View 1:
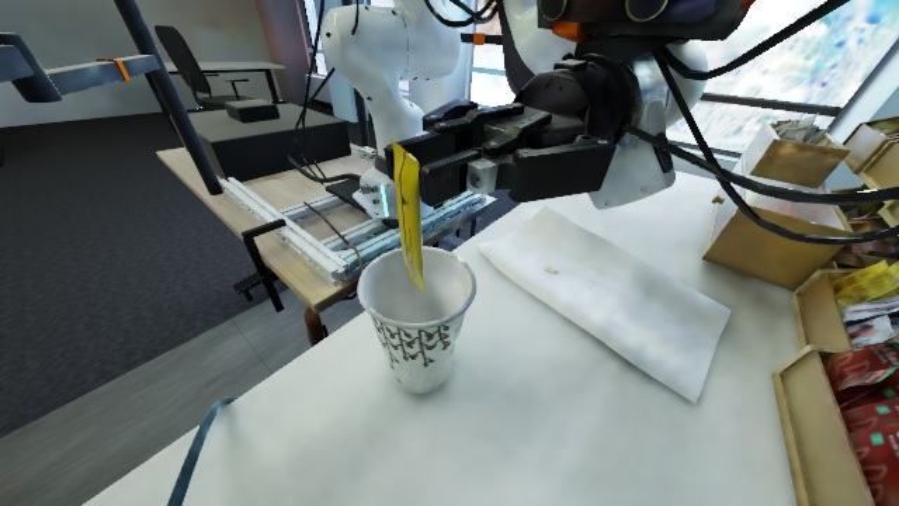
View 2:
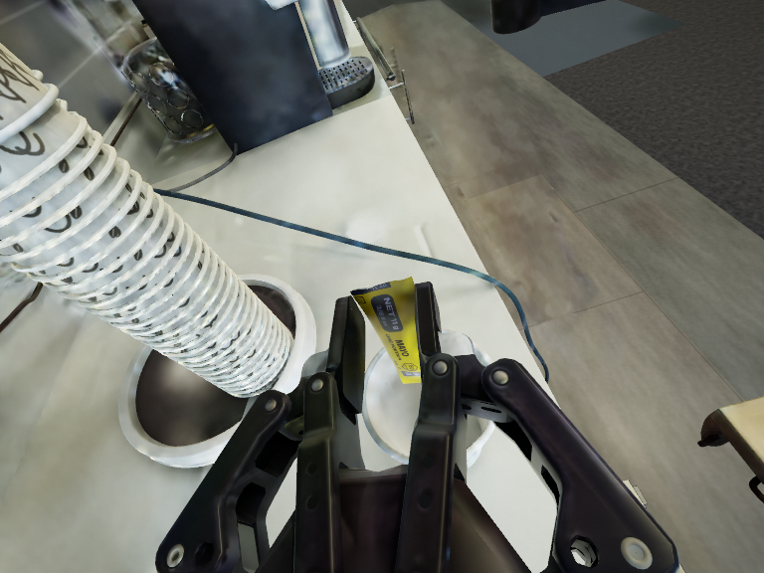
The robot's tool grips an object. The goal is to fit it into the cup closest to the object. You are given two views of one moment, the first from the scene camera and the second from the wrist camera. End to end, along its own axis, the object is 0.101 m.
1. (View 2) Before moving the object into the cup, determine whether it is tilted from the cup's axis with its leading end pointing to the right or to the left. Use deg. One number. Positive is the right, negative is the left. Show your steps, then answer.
Leading end at (425, 382)
50 mm back along its center line: (407, 341)
If it were straight, that would be at (409, 345)
The difference has a component of 0.9 px to the left
At about 1.89 px/mm, that's 0.9 / 1.89 = 0.5 mm
Its upper end leans asin(0.5 / 50) = 1° that way, so its leading end points to the right
=> 1

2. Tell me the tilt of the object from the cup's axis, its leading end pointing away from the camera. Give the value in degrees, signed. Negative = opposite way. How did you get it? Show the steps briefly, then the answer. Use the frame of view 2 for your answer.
If it were straight, the object would be seen about 24° from end-on
It's seen about 27° from end-on
Its upper end leans 27 - 24 = 3° further from the camera, so its leading end points nearer to the camera
=> -3

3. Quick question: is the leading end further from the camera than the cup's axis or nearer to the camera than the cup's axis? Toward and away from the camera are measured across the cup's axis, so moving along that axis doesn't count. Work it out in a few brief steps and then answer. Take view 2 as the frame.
View 2: leading end at (425, 382), cup at (427, 389)
View 1: leading end at (414, 282), cup at (418, 280)
Let g be the gap along the axis, d the offset away from view 2's camera, and s the offset to the right in view 2
s ≈ 0.6 mm
In view 2 it looks 4.2 mm out along the axis: 0.38 g + 0.92 d = 4.2
In view 1 it looks -1.3 mm out along the axis: 0.74 g - 0.52 d + 0.42 s = -1.3
Solving: g = 0.9 mm, d = 4.2 mm
=> further
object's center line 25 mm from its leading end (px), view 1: (412, 256)
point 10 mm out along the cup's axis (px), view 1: (418, 270)
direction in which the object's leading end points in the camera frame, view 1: [-0.02, 0.77, 0.64]
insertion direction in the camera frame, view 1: [-0.05, 0.80, 0.60]
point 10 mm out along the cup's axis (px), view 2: (424, 382)
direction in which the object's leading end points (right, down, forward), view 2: [0.29, 0.63, 0.72]
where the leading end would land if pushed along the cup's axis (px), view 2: (425, 382)
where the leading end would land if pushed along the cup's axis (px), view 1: (414, 282)

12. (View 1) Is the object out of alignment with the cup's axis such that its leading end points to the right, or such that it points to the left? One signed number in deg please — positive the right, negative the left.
2

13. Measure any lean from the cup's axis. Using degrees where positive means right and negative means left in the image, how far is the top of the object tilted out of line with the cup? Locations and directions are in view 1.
-2°

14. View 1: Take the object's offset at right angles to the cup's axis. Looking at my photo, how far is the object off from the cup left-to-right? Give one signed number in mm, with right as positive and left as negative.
-3.2 mm
